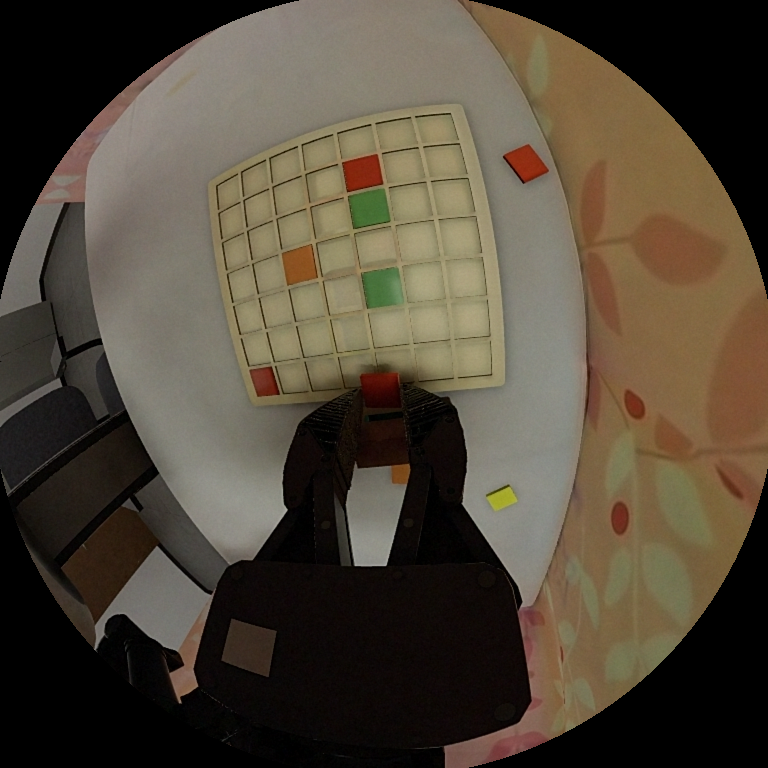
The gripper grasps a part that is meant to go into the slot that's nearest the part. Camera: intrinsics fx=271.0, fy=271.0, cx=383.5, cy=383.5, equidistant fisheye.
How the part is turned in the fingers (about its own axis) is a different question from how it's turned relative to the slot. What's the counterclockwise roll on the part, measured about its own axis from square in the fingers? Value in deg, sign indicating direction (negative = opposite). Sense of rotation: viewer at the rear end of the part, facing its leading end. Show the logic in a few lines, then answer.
Across its leading end, its midline runs from (366, 406) to (402, 406)
Square in the fingers, that would run from (366, 407) to (402, 404)
So it's rolled about 10° clockwise
Answer: -10
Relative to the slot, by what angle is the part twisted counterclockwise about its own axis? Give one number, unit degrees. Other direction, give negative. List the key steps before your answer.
Across its leading end, its midline runs from (366, 406) to (402, 406)
Matched to the slot, that would run from (366, 407) to (402, 404)
So it's rolled about 10° clockwise
Answer: -10
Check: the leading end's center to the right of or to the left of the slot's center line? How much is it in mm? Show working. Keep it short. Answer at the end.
Leading end at (384, 406), slot at (389, 415)
Gap along the axis ≈ 7.8 mm
Pushed straight in, it lands at (385, 416)
Its miss has a component of 3.6 px left
Scale that way ≈ 1.42 px/mm
Offset = 3.6 / 1.42 = 2.5 mm
Answer: 2.5 mm left
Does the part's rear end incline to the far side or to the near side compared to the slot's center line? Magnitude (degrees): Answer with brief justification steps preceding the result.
Leading end at (384, 406)
20 mm back along its center line: (379, 381)
If it were straight, that would be at (379, 379)
The difference has a component of 1.8 px to the near side
At about 0.5 px/mm, that's 1.8 / 0.5 = 3.6 mm
Its rear end leans asin(3.6 / 20) = 10° that way, so its leading end points to the far side
Answer: 10° to the near side
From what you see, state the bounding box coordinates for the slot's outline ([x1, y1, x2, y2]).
[367, 410, 411, 421]
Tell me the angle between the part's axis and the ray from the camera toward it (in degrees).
55
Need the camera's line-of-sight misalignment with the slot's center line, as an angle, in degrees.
63
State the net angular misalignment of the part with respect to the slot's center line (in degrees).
10
